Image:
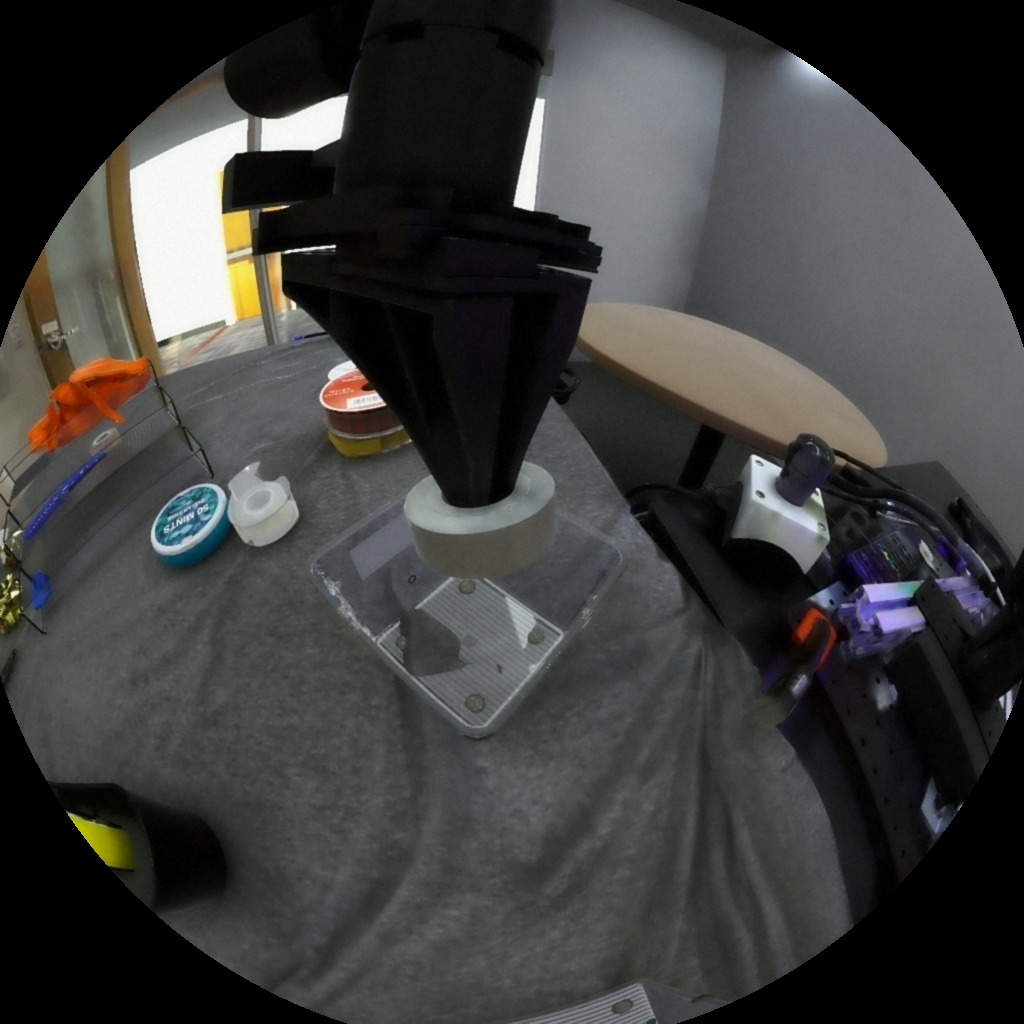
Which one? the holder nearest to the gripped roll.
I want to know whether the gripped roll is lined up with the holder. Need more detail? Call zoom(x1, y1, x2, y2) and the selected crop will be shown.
zoom(260, 400, 800, 940)
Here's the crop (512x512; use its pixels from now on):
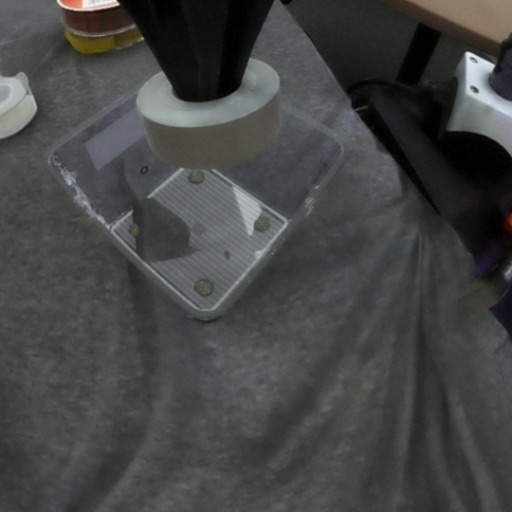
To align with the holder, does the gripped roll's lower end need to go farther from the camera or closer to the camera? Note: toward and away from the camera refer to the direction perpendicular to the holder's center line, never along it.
Closer
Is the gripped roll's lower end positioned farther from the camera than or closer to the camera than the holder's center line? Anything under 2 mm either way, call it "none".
Farther
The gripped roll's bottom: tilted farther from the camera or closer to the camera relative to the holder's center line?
Closer
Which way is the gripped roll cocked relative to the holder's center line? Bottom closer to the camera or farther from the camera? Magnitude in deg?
Closer, 14.1°
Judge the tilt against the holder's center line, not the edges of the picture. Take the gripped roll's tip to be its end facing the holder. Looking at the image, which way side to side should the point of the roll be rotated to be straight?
Left
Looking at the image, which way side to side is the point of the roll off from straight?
Right
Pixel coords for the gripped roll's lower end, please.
[213, 125]
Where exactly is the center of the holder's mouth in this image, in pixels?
[196, 152]
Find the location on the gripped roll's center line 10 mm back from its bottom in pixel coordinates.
[210, 103]
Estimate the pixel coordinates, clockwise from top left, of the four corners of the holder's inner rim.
[41, 155], [192, 54], [349, 143], [208, 320]
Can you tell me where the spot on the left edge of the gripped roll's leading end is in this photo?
[148, 133]
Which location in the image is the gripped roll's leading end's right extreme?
[280, 116]
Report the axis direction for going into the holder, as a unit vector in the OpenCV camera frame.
[-0.07, 0.71, 0.70]
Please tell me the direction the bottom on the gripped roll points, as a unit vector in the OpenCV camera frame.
[0.11, 0.85, 0.52]
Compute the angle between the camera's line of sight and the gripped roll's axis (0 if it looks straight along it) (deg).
56.5°
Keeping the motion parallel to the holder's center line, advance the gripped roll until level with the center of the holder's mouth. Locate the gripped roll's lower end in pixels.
[213, 142]
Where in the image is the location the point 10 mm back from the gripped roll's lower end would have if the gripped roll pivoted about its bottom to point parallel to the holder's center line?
[214, 107]
